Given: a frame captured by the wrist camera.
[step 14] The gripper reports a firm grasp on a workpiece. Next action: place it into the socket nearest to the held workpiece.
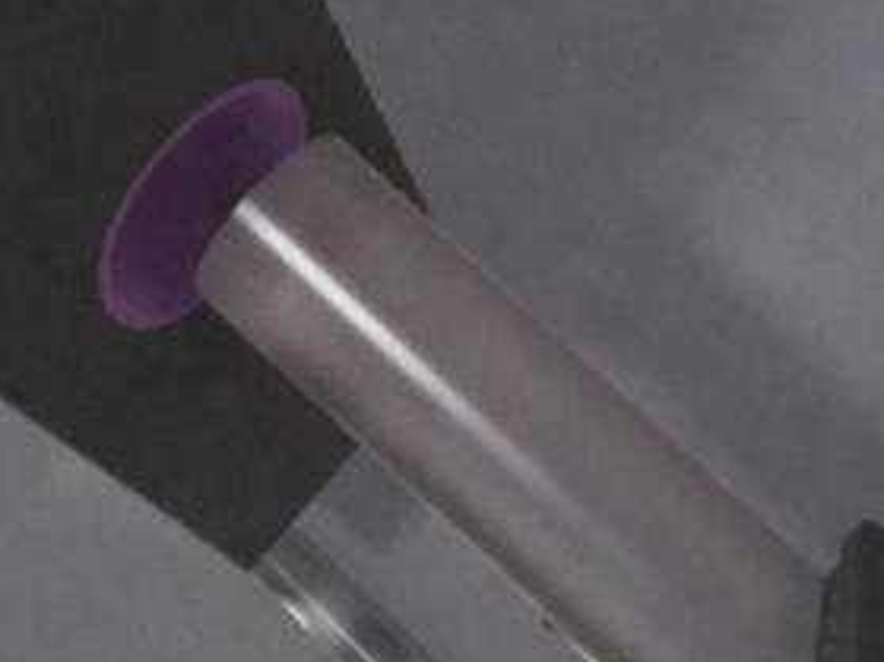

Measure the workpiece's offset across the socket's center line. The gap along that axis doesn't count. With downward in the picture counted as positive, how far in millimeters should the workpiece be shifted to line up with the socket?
+3.0 mm
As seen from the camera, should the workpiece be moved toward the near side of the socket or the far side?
near
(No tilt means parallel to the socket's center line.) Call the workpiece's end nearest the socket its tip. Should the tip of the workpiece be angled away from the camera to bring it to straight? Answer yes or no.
yes
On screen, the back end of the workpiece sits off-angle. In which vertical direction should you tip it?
Up
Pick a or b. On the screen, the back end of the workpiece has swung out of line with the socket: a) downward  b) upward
a
